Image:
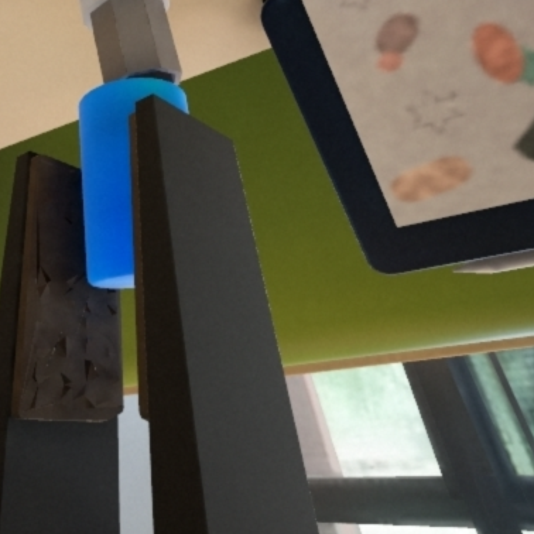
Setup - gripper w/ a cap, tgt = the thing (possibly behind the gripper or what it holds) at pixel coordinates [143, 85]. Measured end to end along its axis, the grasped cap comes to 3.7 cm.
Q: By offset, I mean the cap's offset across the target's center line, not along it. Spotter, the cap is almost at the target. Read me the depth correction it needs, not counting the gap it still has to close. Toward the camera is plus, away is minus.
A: -2 mm
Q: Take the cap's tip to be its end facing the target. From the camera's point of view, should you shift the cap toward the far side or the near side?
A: The far side
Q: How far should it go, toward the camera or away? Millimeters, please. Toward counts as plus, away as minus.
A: -2 mm
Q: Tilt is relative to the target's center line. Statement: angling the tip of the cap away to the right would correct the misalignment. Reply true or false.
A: false
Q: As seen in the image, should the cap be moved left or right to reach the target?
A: Right
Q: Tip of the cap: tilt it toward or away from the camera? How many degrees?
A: Toward, 7°
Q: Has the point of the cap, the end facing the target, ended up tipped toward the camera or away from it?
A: Away from it
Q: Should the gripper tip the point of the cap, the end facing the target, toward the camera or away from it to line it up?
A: Toward the camera
